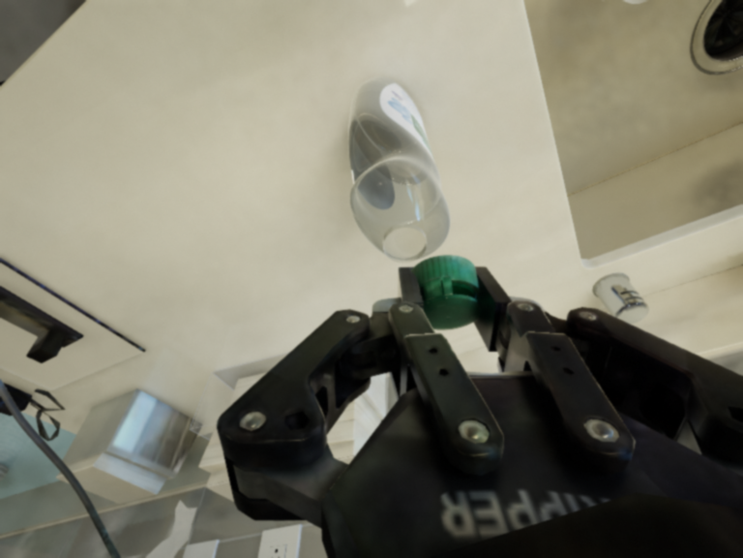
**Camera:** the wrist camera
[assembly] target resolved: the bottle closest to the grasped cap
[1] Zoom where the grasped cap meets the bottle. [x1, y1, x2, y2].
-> [330, 160, 520, 350]
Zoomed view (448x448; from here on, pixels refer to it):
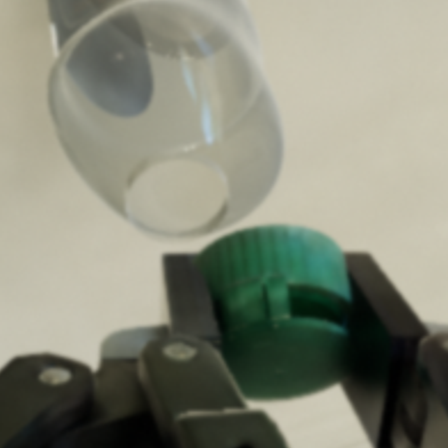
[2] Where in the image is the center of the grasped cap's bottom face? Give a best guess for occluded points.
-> (264, 271)
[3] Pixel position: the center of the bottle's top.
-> (175, 192)
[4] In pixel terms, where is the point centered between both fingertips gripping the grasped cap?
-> (258, 299)
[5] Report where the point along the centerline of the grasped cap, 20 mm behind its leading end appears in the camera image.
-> (278, 363)
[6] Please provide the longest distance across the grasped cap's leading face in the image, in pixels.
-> 159 px
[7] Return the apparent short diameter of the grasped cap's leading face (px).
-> 87 px
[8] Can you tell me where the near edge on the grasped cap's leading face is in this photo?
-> (258, 224)
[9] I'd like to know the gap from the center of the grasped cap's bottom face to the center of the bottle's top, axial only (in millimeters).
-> 36.1 mm
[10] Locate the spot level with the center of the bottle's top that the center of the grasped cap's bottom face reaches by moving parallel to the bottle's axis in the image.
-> (240, 164)
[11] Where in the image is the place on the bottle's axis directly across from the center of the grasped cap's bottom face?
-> (188, 300)
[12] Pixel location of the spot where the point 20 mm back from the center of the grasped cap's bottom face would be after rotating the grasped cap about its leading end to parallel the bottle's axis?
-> (281, 347)
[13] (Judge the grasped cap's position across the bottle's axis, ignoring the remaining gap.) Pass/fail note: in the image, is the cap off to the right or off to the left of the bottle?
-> Off to the right
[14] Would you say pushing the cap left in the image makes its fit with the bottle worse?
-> No
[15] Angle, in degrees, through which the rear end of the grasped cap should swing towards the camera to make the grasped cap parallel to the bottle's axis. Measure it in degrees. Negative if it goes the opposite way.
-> 14
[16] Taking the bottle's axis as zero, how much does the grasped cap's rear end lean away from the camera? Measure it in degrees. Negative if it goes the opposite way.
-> 14
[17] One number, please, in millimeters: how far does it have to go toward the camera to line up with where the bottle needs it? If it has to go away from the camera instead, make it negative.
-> -4.1 mm
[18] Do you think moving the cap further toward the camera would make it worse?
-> Yes
